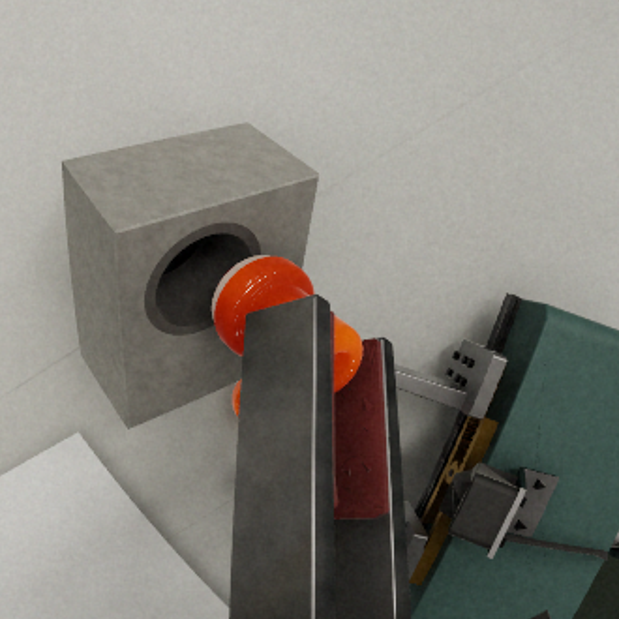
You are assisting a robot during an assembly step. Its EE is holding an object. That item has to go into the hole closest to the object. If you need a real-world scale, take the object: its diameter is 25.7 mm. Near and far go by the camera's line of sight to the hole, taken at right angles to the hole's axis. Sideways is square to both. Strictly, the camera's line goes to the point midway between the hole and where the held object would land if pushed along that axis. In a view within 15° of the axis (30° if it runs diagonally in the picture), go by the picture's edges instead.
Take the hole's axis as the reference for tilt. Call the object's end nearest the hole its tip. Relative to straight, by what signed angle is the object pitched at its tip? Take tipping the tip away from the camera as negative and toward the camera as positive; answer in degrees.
-11°
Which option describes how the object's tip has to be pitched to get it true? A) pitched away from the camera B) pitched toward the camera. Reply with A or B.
B
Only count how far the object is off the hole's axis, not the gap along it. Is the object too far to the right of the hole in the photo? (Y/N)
Y
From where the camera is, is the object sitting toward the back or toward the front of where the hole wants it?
back
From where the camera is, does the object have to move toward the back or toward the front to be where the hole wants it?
front
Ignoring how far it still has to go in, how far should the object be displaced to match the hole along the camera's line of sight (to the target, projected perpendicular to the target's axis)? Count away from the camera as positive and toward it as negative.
-10.7 mm
